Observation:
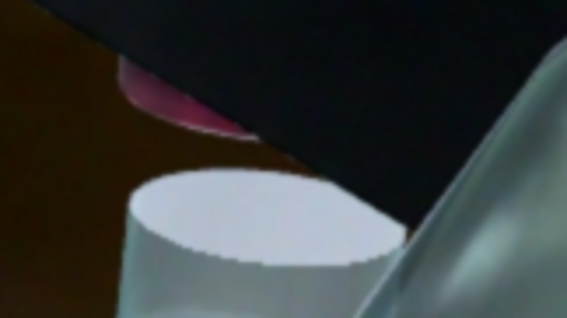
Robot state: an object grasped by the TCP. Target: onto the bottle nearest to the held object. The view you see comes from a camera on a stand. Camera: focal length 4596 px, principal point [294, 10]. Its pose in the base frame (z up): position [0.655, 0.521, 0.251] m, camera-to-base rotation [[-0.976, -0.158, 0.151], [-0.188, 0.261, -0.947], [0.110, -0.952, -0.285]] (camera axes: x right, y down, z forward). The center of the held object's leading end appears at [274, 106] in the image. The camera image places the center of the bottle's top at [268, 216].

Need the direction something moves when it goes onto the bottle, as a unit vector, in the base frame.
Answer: [0.00, 0.00, -1.00]
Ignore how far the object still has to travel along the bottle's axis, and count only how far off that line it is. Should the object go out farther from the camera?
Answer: No
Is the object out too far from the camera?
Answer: Yes
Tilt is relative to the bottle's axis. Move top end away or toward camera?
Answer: toward
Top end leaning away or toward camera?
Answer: away
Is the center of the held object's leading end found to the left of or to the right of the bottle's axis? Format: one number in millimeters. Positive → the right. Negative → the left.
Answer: 0
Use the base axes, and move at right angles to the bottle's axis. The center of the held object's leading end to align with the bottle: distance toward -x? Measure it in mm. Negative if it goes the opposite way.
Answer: 1
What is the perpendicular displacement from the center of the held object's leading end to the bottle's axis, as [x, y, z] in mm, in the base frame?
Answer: [-1.5, 6.2, 0.0]
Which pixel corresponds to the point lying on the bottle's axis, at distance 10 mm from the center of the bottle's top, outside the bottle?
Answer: [282, 96]
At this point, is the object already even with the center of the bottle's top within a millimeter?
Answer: no
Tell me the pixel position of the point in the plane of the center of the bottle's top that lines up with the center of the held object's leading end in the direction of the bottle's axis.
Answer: [265, 189]
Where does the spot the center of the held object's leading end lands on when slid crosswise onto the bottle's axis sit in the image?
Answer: [277, 131]
